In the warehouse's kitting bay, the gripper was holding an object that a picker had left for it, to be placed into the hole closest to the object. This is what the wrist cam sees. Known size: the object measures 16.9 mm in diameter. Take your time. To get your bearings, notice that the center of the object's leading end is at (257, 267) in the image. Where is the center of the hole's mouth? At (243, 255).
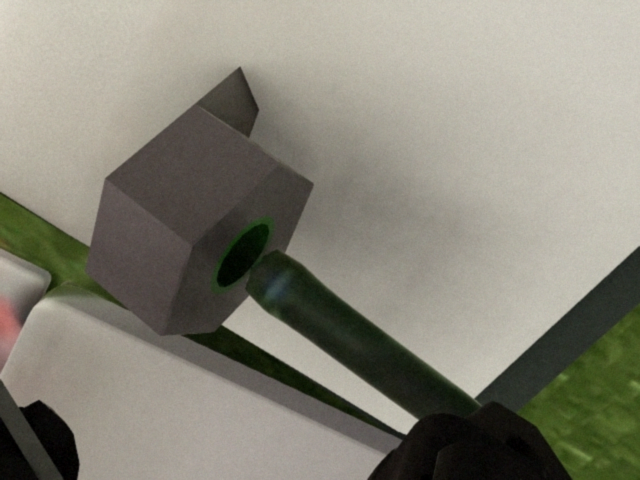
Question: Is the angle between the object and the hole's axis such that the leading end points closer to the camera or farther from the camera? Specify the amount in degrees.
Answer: 1 degree closer
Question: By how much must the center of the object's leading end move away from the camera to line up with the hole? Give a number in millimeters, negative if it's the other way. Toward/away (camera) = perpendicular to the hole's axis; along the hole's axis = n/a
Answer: -7.9
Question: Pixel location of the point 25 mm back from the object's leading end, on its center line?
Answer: (325, 318)
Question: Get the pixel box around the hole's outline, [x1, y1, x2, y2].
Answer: [217, 224, 268, 286]
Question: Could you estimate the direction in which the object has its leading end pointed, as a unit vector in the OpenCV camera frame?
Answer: [-0.78, -0.56, 0.27]
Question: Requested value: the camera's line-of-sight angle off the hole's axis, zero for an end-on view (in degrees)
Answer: 69
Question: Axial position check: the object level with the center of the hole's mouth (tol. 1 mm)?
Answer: No
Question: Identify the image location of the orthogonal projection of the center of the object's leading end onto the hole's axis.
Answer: (251, 261)
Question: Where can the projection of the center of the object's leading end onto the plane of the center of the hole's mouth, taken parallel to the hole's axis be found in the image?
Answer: (250, 262)
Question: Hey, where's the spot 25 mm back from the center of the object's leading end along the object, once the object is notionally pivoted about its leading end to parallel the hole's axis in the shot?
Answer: (324, 318)
